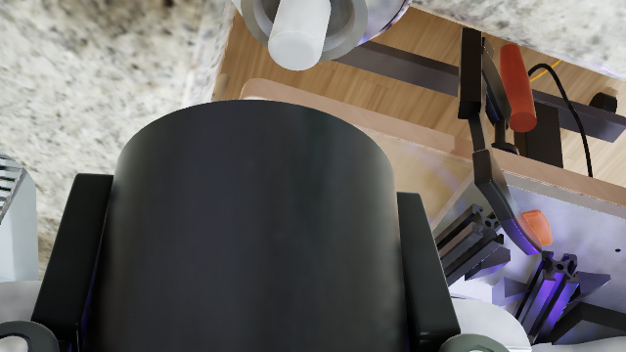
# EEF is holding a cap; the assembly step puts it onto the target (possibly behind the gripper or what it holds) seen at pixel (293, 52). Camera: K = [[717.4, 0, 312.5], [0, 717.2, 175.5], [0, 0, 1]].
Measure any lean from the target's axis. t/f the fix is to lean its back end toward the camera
true
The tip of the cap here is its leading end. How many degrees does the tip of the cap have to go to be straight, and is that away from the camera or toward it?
1.8°, away from the camera
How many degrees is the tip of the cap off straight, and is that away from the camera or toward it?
1.8°, toward the camera
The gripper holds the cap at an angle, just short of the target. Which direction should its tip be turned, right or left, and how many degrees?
Right, 9.6 degrees
